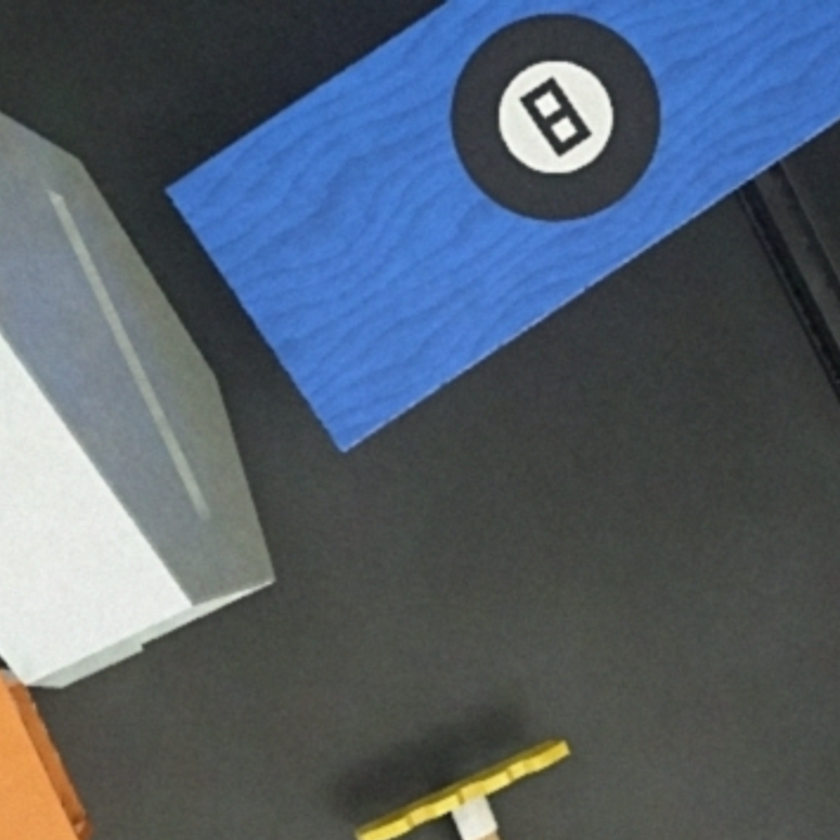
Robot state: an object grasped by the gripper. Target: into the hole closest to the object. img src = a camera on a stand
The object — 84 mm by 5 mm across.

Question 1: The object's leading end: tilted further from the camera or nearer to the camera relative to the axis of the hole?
nearer
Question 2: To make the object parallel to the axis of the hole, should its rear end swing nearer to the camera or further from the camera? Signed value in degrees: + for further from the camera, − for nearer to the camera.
-4
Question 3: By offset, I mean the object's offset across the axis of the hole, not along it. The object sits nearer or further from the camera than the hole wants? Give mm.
Further, 29.6 mm.
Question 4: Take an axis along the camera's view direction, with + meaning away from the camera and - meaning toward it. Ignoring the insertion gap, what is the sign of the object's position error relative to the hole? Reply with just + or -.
+
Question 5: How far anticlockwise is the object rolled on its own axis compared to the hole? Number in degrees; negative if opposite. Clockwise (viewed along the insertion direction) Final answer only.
-1
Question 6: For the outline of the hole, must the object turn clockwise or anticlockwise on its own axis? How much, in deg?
anticlockwise, 1°
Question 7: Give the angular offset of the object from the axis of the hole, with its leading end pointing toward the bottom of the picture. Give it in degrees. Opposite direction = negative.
8
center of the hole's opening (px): [130, 355]
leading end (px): [254, 321]
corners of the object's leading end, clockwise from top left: [163, 189], [169, 193], [343, 452], [340, 451]
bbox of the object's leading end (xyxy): [163, 189, 343, 452]
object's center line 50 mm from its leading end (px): [410, 216]
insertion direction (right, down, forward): [-0.90, 0.43, 0.01]
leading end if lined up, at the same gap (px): [223, 311]
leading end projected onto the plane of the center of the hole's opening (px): [168, 362]
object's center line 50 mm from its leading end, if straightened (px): [423, 240]
